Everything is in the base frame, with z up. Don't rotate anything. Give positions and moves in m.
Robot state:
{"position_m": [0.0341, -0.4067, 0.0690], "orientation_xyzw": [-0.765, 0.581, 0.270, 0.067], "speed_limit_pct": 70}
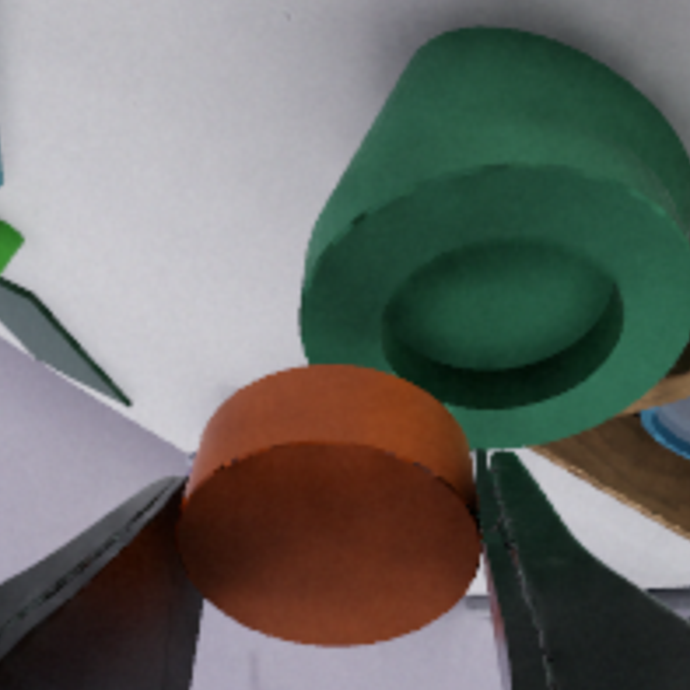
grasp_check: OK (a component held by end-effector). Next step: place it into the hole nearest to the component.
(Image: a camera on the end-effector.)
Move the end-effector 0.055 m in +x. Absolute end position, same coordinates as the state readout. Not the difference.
[0.0891, -0.4067, 0.0690]
